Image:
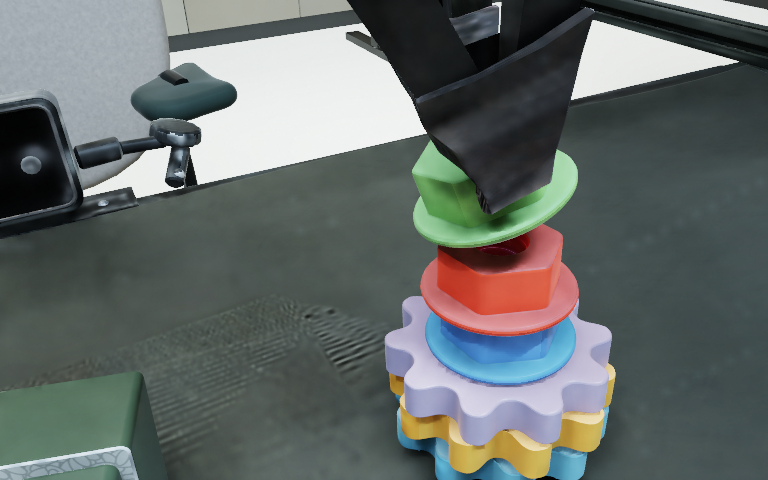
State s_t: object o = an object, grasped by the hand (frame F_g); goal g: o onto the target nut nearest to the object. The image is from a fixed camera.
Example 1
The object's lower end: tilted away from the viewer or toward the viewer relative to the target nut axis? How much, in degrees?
away, 4°
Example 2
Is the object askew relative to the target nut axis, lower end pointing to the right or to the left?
right
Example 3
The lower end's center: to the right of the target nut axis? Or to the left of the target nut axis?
left
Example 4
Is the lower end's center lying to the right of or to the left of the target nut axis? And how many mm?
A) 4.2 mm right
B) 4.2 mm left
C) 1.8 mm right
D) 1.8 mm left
D
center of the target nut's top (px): x=500, y=239
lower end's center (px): x=494, y=198
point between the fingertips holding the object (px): x=480, y=173
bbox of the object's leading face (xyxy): [416, 153, 579, 250]
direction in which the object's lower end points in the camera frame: [0.37, 0.79, 0.49]
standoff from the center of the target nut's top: 9.8 mm
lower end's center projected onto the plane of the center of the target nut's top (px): x=492, y=239
